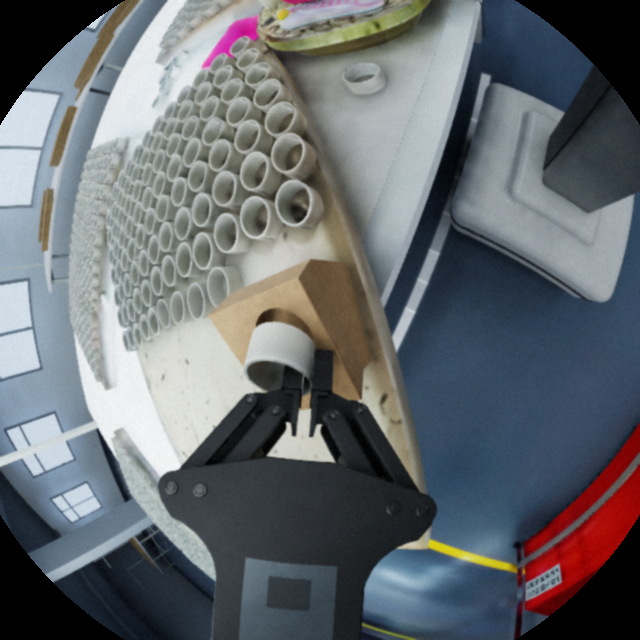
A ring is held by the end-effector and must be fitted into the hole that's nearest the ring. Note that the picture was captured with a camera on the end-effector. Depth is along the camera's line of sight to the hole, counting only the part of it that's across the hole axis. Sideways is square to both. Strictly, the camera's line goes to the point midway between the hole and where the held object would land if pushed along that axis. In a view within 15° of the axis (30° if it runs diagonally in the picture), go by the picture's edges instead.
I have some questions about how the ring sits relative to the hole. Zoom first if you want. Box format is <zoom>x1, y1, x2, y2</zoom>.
<zoom>250, 270, 390, 410</zoom>
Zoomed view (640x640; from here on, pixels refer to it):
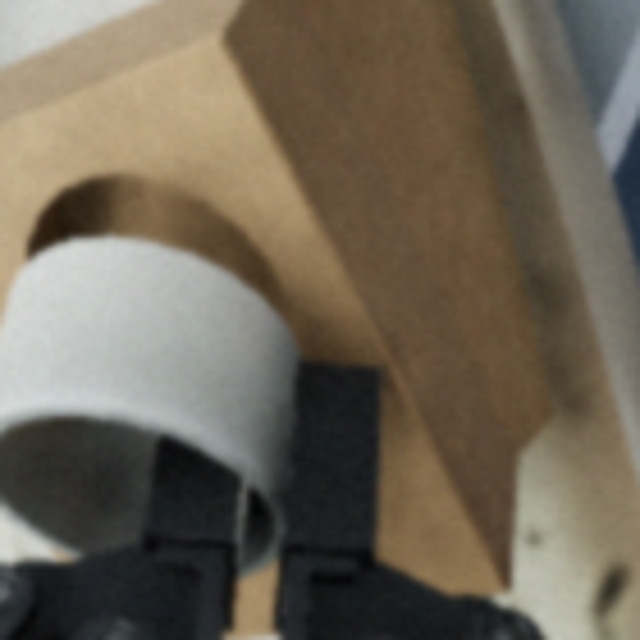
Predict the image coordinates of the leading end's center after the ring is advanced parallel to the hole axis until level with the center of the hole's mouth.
(172, 315)
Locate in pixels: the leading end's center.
(157, 347)
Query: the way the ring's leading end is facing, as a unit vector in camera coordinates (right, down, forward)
[0.05, -0.76, 0.65]
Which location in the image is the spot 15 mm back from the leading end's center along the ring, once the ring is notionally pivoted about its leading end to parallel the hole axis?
(112, 446)
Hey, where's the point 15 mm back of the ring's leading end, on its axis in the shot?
(137, 480)
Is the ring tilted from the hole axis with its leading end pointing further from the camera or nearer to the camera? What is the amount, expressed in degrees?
Nearer, 14 degrees
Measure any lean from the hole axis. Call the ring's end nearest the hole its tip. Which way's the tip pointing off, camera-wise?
Toward the camera.
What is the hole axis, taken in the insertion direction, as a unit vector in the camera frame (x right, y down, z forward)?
[0.17, -0.51, 0.84]
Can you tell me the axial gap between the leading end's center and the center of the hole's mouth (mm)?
5.5 mm
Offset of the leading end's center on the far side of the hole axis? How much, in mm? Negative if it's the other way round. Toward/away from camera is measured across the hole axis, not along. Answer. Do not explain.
-1.7
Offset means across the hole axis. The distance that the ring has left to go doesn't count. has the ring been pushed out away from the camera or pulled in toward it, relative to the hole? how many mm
pulled in toward the camera, 1.7 mm
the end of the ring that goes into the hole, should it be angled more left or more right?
right
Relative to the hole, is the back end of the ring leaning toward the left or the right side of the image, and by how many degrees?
Toward the right side, 13 degrees
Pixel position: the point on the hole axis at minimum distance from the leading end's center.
(146, 355)
